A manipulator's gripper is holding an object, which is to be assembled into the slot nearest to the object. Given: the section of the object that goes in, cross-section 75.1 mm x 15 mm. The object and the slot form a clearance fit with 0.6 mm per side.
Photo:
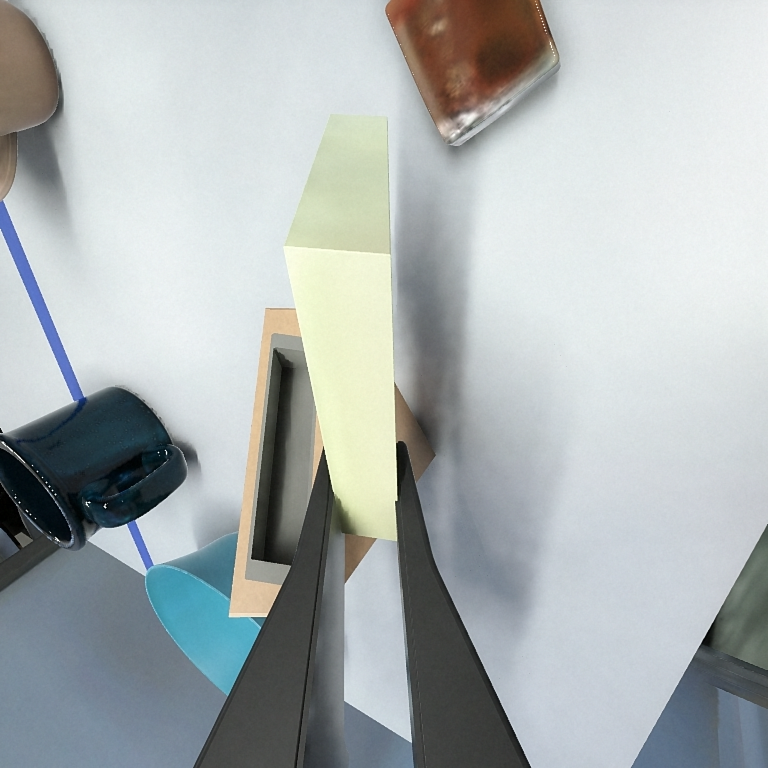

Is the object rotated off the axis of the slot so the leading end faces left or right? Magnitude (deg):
7° left
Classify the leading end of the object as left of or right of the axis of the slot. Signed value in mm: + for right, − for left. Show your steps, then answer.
Leading end at [372, 429], slot at [286, 446]
Gap along the axis ≈ 17.3 mm
Pushed straight in, it lands at [372, 444]
Its miss has a component of 82.3 px right
Scale that way ≈ 2.96 px/mm
Offset = 82.3 / 2.96 = 27.8 mm
So: 27.8
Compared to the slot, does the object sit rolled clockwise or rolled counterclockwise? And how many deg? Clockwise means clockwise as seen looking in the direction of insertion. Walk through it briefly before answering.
Across its leading end, its midline runs from [349, 428] to [395, 429]
Matched to the slot, that would run from [349, 429] to [395, 428]
So it's rolled about 0°
So: 0°
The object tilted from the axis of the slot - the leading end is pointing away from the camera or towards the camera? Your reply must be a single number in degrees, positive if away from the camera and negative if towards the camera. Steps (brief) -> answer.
Leading end at [372, 429]
50 mm back along its center line: [369, 286]
If it were straight, that would be at [372, 356]
The difference has a component of 78.0 px away from the camera
At about 3.98 px/mm, that's 78.0 / 3.98 = 19.6 mm
Its tail end leans asin(19.6 / 50) = 23° that way, so its leading end points towards the camera
So: -23
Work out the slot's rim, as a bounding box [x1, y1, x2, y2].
[252, 347, 315, 567]
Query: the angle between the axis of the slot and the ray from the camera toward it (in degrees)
18
